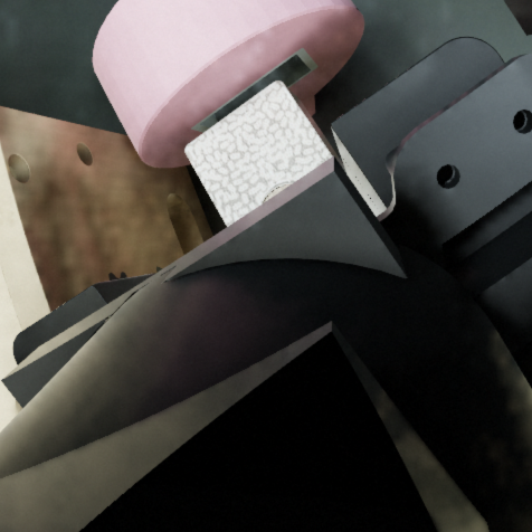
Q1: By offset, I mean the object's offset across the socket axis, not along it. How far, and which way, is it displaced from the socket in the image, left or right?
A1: 8 mm left

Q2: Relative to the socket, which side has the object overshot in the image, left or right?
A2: Left

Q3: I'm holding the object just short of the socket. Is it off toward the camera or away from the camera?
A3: It's off toward the camera.

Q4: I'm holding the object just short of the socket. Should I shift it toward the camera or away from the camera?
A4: I should shift it away from the camera.

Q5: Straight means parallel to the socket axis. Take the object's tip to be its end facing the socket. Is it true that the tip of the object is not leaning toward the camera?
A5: Yes
